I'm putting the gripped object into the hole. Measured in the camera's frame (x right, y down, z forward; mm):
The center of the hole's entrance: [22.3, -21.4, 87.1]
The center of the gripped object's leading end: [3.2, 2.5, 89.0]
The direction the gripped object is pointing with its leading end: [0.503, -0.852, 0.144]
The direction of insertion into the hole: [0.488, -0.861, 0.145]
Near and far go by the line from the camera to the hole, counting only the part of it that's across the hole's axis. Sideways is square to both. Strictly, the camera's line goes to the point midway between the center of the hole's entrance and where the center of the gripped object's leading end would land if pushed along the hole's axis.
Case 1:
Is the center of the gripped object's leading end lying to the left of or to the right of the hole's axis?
Left
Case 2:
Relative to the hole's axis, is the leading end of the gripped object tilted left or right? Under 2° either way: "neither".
neither
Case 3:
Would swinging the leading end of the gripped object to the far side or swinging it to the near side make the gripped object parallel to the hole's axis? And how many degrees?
0°
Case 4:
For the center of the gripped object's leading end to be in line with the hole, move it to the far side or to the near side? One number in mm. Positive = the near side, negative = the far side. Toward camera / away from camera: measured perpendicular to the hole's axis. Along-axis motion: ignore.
6
